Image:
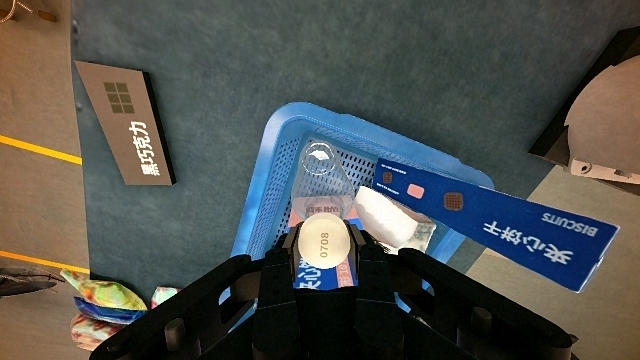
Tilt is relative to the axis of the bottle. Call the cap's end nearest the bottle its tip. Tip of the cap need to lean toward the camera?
Yes
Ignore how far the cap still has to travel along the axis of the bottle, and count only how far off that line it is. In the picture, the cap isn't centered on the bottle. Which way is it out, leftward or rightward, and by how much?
Leftward, 2 mm
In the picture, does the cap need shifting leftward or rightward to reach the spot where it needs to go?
It needs shifting rightward.
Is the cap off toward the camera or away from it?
away
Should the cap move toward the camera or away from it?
toward
